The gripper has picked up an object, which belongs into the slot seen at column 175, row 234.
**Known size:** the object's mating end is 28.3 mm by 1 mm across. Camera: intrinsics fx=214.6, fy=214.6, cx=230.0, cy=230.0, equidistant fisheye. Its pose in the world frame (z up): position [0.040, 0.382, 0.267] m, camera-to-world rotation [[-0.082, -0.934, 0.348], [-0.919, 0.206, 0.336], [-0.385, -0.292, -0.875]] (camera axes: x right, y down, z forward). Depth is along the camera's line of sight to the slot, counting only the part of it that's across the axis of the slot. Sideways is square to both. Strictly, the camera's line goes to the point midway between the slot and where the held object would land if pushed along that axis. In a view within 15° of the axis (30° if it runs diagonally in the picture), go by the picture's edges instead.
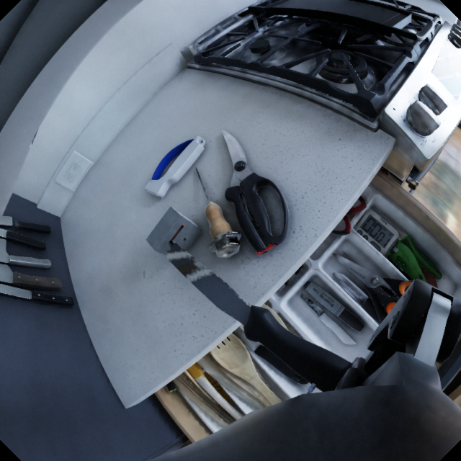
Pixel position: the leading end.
(167, 247)

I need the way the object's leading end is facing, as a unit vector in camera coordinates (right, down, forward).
[-0.67, -0.36, 0.65]

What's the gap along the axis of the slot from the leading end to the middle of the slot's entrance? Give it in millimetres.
7.6 mm

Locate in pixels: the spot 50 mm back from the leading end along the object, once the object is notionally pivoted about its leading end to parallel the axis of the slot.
(189, 271)

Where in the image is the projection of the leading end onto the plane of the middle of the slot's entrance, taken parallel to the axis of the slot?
(164, 243)

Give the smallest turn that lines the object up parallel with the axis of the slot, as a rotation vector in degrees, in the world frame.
[8, -8, -7]

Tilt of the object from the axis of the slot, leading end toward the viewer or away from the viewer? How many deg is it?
away, 13.2°

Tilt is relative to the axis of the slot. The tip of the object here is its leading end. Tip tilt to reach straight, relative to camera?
13.2° toward the camera.

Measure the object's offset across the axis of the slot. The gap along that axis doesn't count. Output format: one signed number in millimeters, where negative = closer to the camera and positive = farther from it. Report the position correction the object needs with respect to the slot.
3.8

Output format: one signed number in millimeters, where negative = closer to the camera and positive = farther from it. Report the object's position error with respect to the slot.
-3.8

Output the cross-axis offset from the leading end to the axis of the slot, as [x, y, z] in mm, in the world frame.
[12.7, -13.1, -8.8]

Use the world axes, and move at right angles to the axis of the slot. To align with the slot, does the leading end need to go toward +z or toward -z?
-z

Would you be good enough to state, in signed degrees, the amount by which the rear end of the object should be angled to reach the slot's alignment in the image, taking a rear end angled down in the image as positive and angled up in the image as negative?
+3.4°

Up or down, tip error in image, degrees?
Down 3.4°

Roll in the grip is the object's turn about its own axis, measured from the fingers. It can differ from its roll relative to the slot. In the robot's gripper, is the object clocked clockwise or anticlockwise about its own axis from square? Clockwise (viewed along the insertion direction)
anticlockwise

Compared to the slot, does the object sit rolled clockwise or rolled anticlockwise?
anticlockwise

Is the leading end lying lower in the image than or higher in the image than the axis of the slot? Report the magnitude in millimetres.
lower, 19.9 mm

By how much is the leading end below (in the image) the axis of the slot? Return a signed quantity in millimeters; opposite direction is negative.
19.9
